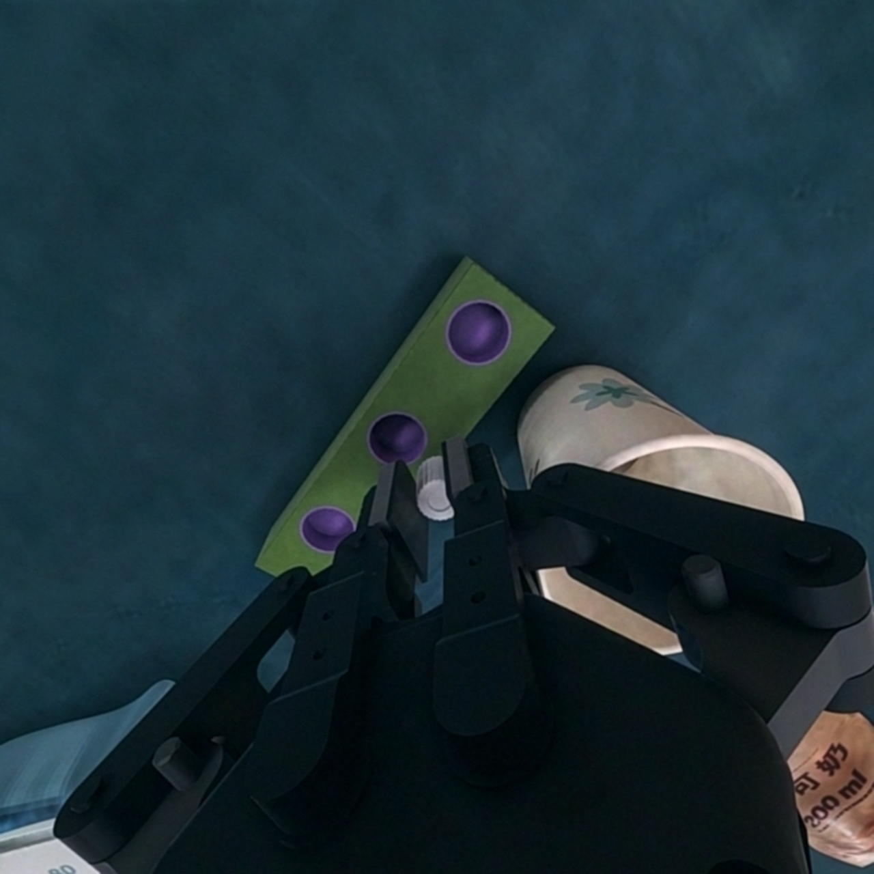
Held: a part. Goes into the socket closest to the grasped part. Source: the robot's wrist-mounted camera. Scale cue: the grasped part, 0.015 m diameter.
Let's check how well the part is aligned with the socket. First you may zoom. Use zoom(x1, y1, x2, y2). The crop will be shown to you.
zoom(330, 340, 580, 590)
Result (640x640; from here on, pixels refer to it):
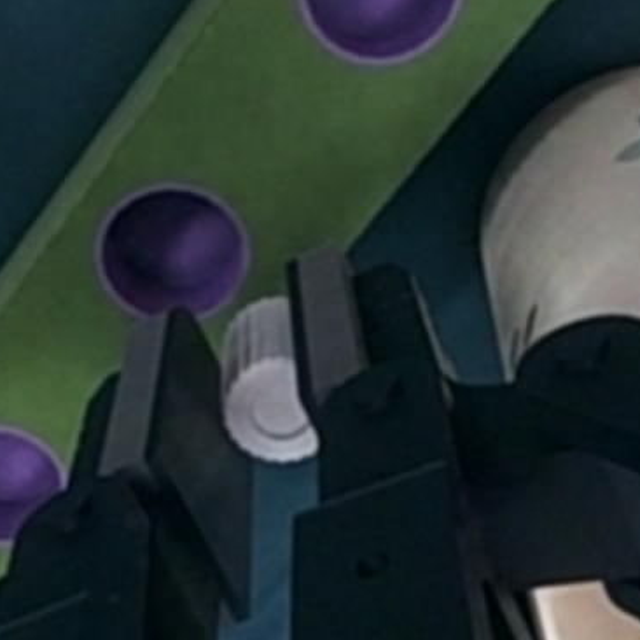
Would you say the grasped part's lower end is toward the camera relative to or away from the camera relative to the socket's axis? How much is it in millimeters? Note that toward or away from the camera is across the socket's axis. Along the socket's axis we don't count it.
Away, 5 mm
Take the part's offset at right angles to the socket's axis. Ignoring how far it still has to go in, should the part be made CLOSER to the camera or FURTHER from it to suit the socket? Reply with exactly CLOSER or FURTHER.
CLOSER
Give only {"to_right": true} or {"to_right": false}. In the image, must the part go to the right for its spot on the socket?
{"to_right": false}
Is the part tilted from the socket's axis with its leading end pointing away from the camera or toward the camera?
Away
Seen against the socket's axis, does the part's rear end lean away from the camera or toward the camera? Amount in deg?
Toward, 4°
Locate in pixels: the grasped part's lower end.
[279, 348]
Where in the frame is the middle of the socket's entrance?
[172, 255]
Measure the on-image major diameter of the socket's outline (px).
143 px
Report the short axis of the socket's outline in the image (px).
129 px
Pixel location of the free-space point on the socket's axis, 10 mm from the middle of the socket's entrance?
[170, 286]
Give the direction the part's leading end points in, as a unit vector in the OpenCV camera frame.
[-0.01, -0.35, 0.94]
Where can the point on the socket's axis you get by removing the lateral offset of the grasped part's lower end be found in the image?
[168, 311]
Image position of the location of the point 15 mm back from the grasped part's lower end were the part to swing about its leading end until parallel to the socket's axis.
[284, 407]
